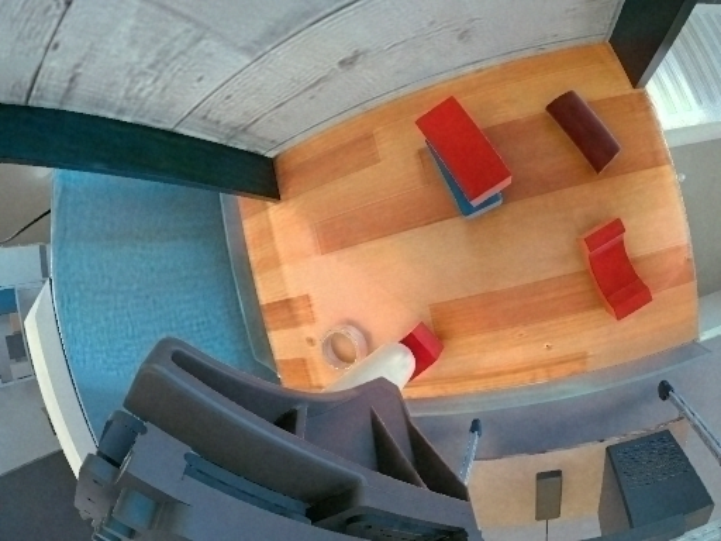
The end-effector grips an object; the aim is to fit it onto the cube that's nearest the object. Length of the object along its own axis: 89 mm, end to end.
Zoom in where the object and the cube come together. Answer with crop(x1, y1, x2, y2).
crop(330, 300, 480, 450)
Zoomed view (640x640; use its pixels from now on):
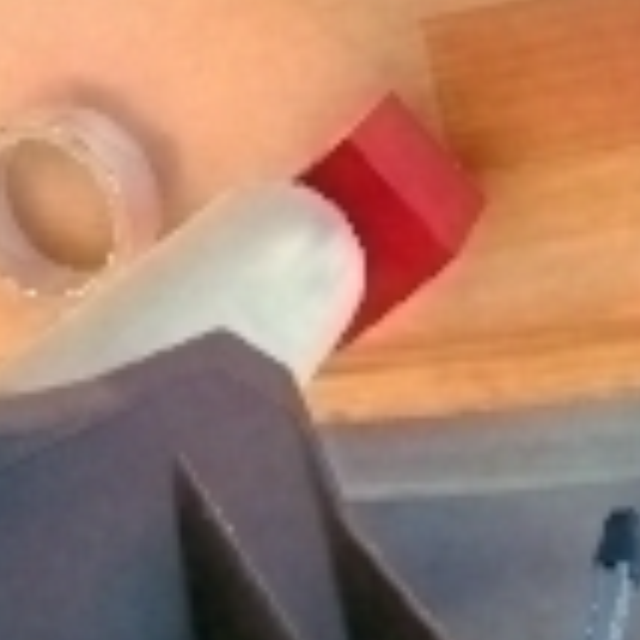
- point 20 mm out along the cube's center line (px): (305,291)
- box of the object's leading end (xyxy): [190, 178, 364, 352]
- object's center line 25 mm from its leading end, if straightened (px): (217,328)
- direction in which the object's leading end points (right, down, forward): [0.37, -0.03, 0.93]
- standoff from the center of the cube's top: 19 mm
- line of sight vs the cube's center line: 26 deg
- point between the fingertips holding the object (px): (150,425)
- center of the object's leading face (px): (275,267)
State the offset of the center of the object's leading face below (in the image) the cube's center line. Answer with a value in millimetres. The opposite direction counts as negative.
-3
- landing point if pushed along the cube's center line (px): (313,227)
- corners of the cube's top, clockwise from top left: (231,235), (346,133), (459,260), (337,355)
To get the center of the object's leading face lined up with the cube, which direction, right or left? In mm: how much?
right, 5 mm
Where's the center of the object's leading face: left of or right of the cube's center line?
left
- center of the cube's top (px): (342,248)
